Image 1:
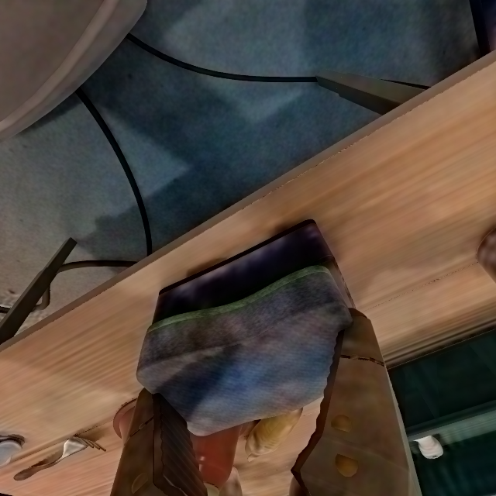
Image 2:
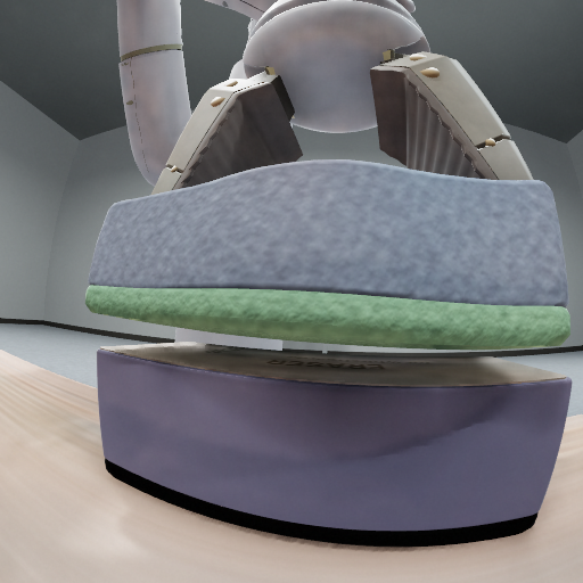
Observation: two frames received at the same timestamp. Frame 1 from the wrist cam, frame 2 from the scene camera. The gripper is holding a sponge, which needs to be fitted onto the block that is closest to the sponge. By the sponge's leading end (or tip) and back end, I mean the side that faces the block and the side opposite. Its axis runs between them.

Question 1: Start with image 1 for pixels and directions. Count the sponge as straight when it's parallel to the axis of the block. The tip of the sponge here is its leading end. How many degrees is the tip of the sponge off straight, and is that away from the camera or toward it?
5°, away from the camera
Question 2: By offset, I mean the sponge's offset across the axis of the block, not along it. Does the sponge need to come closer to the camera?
Yes.
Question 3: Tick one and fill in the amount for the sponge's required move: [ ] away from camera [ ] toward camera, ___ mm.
Toward camera, 2.8 mm
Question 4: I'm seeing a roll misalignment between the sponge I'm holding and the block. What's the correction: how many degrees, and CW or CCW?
6° CCW
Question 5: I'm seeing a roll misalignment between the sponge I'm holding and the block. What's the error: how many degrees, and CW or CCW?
6° CW
